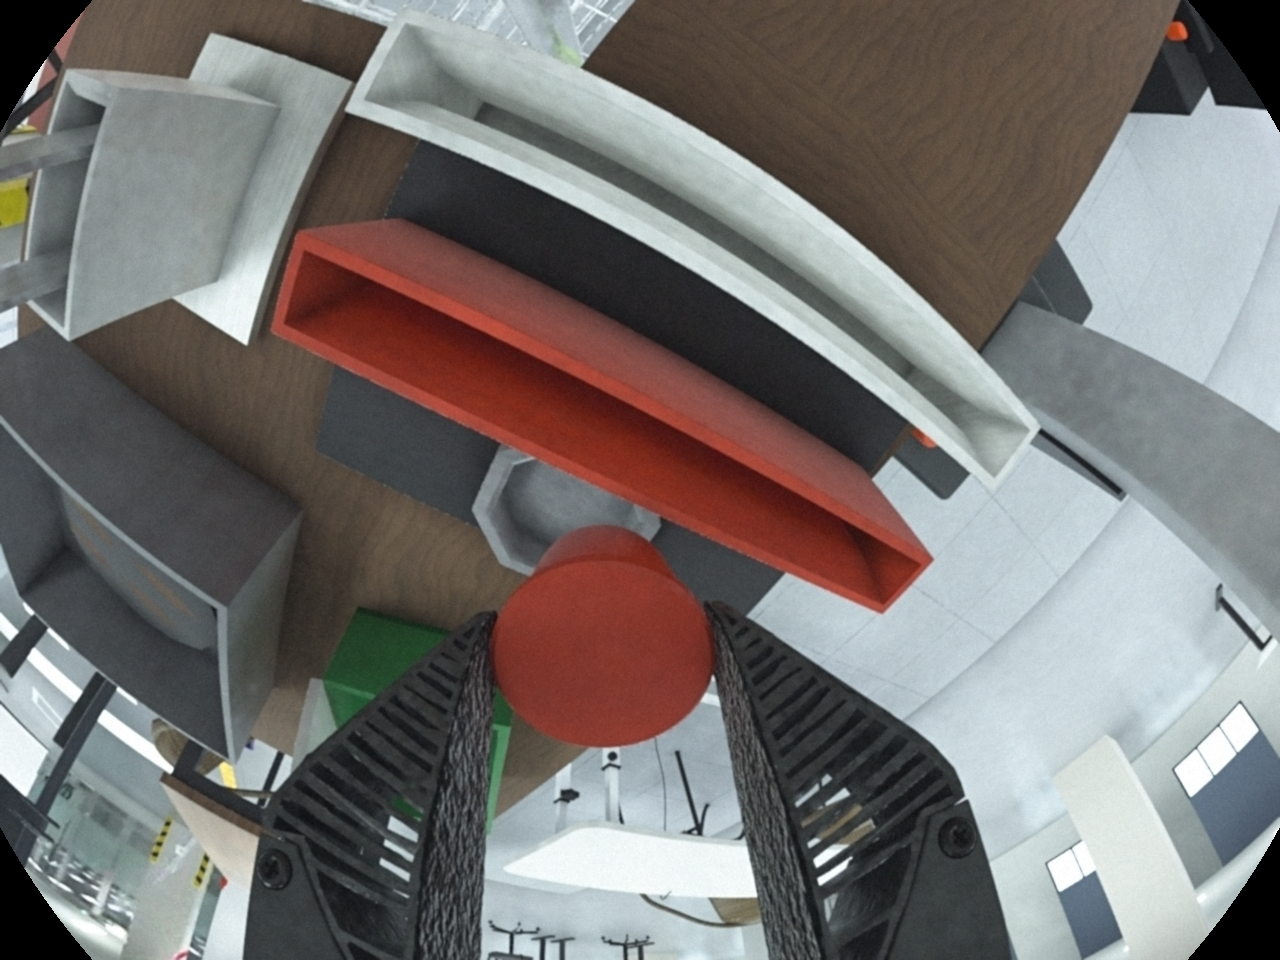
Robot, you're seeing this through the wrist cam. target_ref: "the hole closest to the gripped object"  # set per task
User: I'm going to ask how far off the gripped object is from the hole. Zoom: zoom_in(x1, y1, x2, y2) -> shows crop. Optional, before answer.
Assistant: zoom_in(430, 350, 950, 870)
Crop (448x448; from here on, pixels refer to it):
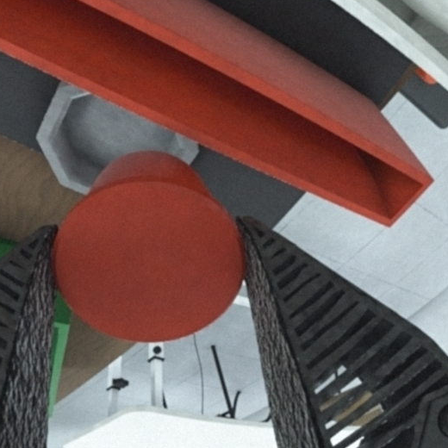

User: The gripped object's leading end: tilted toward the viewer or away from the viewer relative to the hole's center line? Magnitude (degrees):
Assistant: away, 18 degrees

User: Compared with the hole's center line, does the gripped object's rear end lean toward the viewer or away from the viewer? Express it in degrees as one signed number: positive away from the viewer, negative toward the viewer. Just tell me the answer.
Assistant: -18

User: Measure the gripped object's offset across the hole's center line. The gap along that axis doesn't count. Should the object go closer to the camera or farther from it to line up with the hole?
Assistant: Farther

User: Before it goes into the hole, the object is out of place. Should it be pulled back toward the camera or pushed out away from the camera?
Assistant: Pushed out

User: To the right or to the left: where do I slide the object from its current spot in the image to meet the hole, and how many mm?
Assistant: To the left, 11.5 mm

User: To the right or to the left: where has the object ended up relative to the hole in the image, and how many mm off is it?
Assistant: To the right, 11.5 mm

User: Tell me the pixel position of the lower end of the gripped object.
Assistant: [149, 206]

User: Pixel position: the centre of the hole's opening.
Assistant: [116, 145]

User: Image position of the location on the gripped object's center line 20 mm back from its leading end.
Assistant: [148, 241]

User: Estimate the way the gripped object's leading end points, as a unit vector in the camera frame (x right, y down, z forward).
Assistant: [-0.07, -0.21, 0.98]

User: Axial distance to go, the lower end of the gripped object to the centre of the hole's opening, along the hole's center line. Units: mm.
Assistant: 37.7 mm

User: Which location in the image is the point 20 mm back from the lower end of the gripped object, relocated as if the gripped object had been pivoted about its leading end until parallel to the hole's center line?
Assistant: [148, 261]

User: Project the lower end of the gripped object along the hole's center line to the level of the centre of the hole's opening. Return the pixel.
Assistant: [150, 131]

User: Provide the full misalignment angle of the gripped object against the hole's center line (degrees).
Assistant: 18 degrees
